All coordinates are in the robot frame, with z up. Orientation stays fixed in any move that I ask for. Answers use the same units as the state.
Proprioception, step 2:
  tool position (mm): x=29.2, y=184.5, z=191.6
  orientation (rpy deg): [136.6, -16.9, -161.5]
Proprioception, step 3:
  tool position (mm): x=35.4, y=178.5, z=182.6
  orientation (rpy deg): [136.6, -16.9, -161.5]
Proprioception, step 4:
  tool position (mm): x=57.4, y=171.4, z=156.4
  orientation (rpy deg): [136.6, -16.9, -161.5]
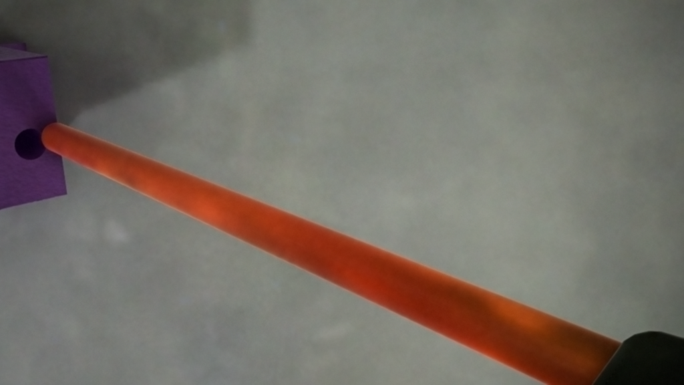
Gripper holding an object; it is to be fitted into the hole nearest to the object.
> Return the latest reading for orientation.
[136.6, -16.9, -161.5]

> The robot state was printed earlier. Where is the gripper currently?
x=57.4, y=171.4, z=156.4

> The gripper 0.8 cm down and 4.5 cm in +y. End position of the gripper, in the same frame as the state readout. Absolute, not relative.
x=57.4, y=216.4, z=148.4
